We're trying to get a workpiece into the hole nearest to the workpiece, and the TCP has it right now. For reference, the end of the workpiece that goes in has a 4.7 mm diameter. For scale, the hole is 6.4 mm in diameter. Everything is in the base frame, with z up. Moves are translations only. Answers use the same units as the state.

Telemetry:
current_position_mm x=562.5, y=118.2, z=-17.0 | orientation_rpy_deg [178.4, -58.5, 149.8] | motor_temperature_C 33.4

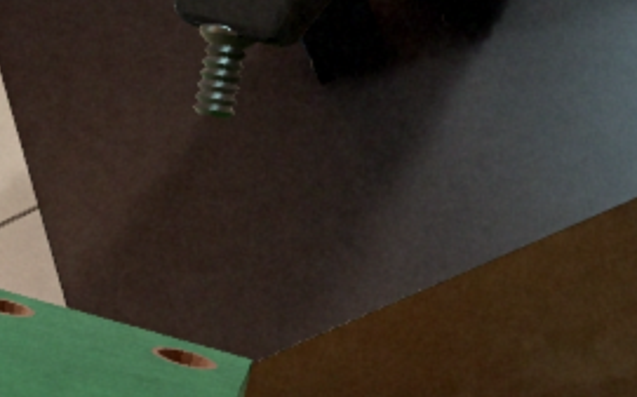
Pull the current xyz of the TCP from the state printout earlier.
x=562.5, y=118.2, z=-17.0
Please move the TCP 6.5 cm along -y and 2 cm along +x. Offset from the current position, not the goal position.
x=20.0, y=-65.0, z=0.0
